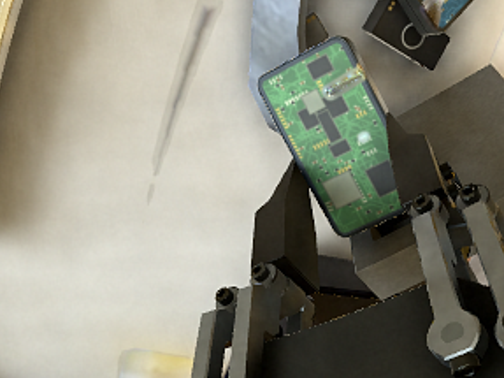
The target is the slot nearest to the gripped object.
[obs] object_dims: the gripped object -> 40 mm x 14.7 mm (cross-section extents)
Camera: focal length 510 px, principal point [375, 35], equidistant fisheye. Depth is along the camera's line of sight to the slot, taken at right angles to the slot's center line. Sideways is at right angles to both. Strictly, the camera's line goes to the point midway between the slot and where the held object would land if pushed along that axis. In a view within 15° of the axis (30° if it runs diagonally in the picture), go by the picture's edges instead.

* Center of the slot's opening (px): [414, 205]
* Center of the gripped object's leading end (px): [386, 216]
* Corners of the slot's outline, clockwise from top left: [366, 215], [454, 169], [466, 193], [372, 241]
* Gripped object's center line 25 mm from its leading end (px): [356, 162]
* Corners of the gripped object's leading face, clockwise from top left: [348, 228], [427, 191], [427, 202], [342, 241]
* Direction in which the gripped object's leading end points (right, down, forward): [0.46, 0.88, -0.06]
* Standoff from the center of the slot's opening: 4.0 mm
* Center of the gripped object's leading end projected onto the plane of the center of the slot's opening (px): [390, 222]

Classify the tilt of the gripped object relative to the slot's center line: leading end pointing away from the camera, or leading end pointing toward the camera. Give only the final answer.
Toward

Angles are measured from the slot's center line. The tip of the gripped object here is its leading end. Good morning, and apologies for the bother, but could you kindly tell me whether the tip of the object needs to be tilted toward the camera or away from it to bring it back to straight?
Away

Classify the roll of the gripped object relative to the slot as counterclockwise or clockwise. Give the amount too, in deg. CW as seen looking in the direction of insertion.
2° clockwise

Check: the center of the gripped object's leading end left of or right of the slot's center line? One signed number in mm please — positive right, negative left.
-11.7

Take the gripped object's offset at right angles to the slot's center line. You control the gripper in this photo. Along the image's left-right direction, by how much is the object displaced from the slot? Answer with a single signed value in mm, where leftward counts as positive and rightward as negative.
+11.7 mm

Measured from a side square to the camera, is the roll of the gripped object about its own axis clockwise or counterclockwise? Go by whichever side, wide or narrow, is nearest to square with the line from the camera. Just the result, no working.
Clockwise
